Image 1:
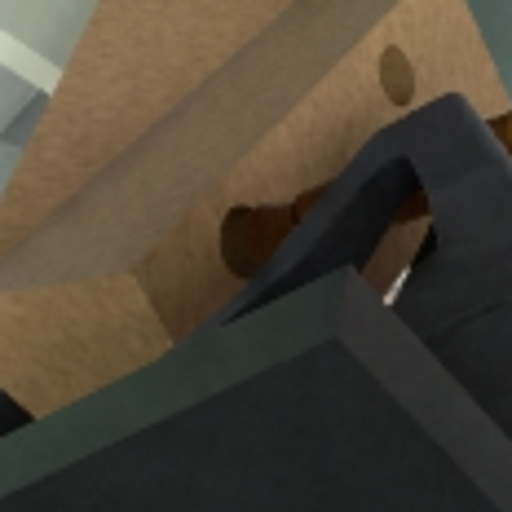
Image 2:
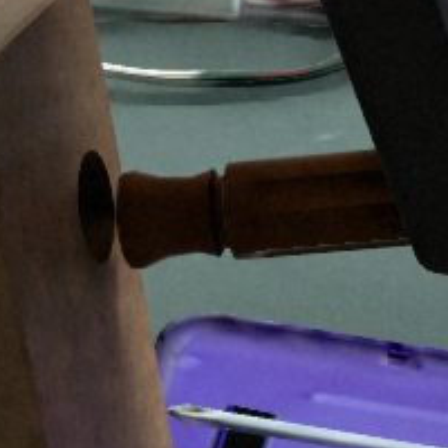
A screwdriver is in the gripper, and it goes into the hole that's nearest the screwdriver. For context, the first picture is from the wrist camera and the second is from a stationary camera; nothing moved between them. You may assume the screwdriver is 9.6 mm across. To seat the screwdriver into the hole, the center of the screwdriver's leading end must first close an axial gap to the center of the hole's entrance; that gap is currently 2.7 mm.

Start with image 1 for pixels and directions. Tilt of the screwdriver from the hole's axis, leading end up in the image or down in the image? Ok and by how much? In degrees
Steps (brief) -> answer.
Leading end at (266, 237)
10 mm back along its center line: (317, 219)
If it were straight, that would be at (319, 227)
The difference has a component of 8.9 px up in the image
At about 7.06 px/mm, that's 8.9 / 7.06 = 1.3 mm
Its rear end leans asin(1.3 / 10) = 7° that way, so its leading end points down in the image
Final answer: 7 deg down
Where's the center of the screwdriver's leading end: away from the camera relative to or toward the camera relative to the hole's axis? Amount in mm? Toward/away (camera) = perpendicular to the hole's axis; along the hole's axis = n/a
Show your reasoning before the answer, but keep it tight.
Image 1: leading end at (266, 237), hole at (245, 242)
Image 2: leading end at (124, 220), hole at (96, 206)
Let g be the gap along the axis, d the offset away from image 1's camera, and s the offset downward in image 1
s ≈ -0.2 mm
In image 1 it looks 3.1 mm out along the axis: 0.75 g + 0.66 d = 3.1
In image 2 it looks 1.6 mm across the axis (down is positive): 0.98 d - 0.18 s = 1.6
Solving: g = 2.7 mm, d = 1.6 mm
Final answer: 1.6 mm away
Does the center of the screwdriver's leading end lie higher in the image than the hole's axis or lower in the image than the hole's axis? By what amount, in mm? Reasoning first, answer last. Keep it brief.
Leading end at (266, 237), hole at (245, 242)
Gap along the axis ≈ 2.7 mm
Pushed straight in, it lands at (252, 240)
Its miss has a component of 1.0 px up in the image
Scale that way ≈ 6.85 px/mm
Offset = 1.0 / 6.85 = 0.1 mm
Final answer: 0.1 mm higher
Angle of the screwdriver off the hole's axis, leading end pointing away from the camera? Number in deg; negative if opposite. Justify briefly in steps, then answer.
If it were straight, the screwdriver would be seen about 50° from end-on
It's seen about 49° from end-on
Its rear end leans 50 - 49 = 1° toward the camera, so its leading end points away from the camera
Final answer: 1
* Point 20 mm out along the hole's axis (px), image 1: (354, 222)
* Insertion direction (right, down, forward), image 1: [-0.84, 0.19, 0.51]
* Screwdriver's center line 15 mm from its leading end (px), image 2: (278, 207)
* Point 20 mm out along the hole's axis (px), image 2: (296, 187)
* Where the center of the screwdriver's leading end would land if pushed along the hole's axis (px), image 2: (97, 223)
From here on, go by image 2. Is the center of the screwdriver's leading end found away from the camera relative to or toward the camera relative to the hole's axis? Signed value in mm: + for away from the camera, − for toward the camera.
-0.1
